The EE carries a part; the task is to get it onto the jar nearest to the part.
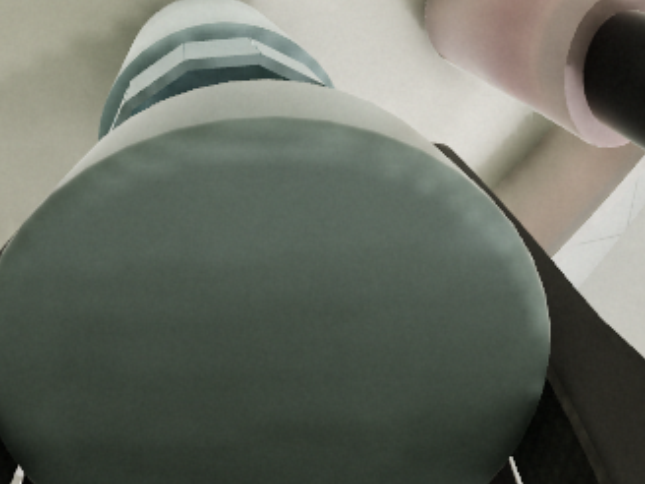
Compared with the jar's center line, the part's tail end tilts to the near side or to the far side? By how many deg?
6° to the near side
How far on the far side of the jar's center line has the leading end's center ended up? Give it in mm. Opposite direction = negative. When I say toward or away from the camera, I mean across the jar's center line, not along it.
0.3
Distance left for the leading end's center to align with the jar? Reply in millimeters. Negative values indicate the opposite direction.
0.5
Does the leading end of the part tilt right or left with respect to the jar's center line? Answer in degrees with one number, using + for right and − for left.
6
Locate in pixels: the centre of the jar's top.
[232, 186]
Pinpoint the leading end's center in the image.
[262, 308]
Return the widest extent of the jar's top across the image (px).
264
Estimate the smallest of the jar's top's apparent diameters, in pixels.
239
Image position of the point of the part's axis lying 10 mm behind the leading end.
[264, 377]
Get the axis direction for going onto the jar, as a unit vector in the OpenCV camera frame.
[-0.04, -0.48, 0.88]
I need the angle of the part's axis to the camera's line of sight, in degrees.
33
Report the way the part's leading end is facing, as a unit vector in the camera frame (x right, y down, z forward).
[0.08, -0.41, 0.91]
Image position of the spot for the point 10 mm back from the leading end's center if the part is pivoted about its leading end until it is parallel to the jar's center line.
[278, 385]
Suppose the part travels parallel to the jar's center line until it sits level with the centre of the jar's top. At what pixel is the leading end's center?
[236, 187]
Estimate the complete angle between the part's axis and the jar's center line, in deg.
8
